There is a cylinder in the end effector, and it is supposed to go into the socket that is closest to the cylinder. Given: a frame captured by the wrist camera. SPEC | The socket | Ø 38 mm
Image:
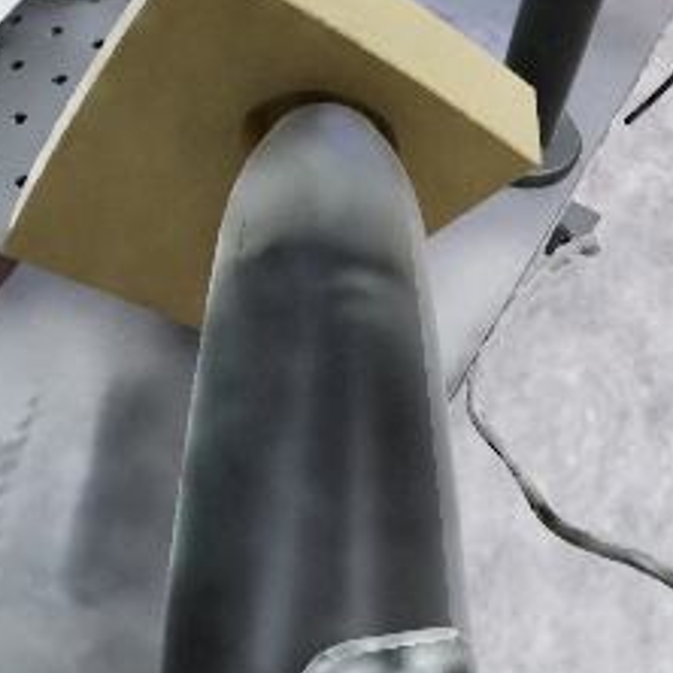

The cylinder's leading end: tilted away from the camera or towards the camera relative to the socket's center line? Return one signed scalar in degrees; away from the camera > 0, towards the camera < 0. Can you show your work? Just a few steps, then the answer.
Leading end at (323, 149)
50 mm back along its center line: (321, 291)
If it were straight, that would be at (299, 334)
The difference has a component of 37.9 px towards the camera
At about 2.99 px/mm, that's 37.9 / 2.99 = 12.7 mm
Its rear end leans asin(12.7 / 50) = 15° that way, so its leading end points away from the camera
Answer: 15
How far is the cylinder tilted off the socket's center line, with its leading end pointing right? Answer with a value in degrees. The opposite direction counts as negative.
-3
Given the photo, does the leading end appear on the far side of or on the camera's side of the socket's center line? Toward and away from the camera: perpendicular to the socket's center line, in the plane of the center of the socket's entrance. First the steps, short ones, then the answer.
Leading end at (323, 149), socket at (316, 152)
Gap along the axis ≈ 3.1 mm
Pushed straight in, it lands at (325, 139)
Its miss has a component of 13.3 px towards the camera
Scale that way ≈ 3.05 px/mm
Offset = 13.3 / 3.05 = 4.4 mm
Answer: Camera's side
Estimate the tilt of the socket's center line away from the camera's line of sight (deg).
45
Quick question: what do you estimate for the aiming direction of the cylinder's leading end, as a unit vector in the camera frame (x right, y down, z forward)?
[-0.03, -0.83, 0.55]
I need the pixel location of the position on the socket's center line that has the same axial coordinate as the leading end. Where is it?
(315, 161)
